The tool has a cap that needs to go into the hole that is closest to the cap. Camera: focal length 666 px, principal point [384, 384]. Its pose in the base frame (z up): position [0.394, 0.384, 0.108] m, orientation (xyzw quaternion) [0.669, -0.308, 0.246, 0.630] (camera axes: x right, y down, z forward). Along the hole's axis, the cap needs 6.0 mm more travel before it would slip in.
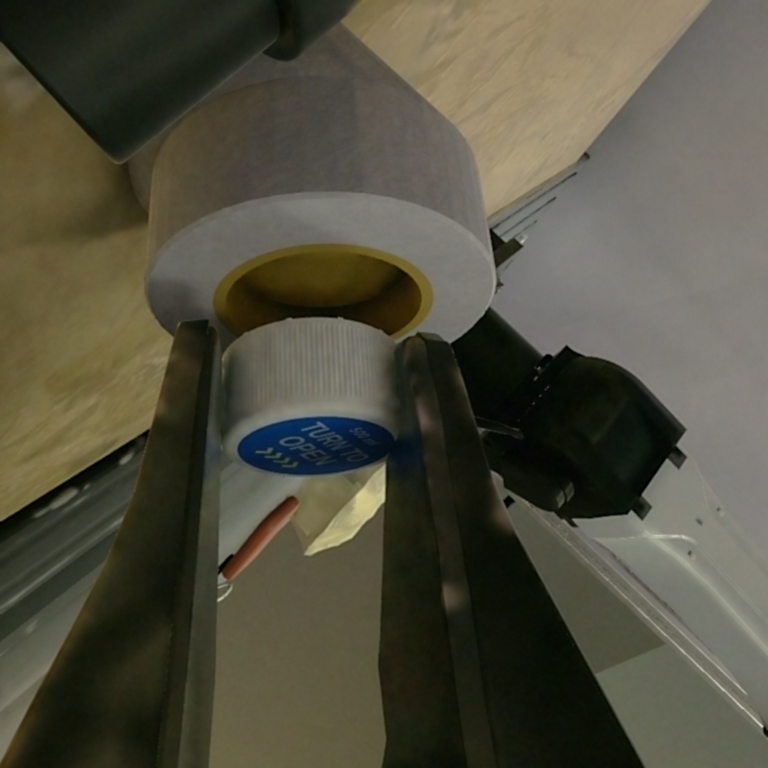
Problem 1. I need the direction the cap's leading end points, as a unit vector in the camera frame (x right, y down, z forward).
[-0.09, -0.89, 0.45]
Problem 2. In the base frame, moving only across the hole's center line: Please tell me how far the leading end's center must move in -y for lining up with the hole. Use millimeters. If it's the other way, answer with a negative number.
-7.3
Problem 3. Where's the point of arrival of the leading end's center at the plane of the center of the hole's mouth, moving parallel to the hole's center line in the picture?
[311, 332]
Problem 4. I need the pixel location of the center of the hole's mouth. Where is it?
[325, 307]
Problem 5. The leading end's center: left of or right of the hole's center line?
Left
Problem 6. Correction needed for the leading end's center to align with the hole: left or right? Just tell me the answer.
Right
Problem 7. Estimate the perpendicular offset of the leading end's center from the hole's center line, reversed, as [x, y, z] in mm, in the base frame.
[5.0, 7.3, 0.3]
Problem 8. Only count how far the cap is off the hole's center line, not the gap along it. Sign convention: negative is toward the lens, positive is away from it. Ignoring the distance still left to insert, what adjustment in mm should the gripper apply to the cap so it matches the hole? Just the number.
-8.5
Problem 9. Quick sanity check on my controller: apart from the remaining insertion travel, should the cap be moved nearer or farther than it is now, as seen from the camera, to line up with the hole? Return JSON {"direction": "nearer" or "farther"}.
{"direction": "nearer"}
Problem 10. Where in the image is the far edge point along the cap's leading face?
[315, 402]
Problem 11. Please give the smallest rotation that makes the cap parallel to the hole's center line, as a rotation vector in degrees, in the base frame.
[3, -1, 3]
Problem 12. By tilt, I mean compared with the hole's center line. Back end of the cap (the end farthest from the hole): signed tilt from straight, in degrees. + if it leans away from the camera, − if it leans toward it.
-4°
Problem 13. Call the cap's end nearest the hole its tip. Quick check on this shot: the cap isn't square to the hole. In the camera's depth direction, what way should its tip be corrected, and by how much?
Toward the camera, 4°
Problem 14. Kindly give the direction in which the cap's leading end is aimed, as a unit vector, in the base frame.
[0.55, -0.43, -0.72]
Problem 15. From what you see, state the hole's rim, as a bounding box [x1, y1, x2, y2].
[225, 251, 421, 350]
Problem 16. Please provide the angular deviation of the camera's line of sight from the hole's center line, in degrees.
60°
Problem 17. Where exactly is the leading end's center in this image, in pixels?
[313, 364]
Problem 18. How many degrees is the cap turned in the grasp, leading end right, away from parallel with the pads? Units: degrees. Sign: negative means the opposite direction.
0
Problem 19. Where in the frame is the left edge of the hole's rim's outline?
[226, 310]
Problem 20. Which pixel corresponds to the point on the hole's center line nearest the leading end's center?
[326, 340]
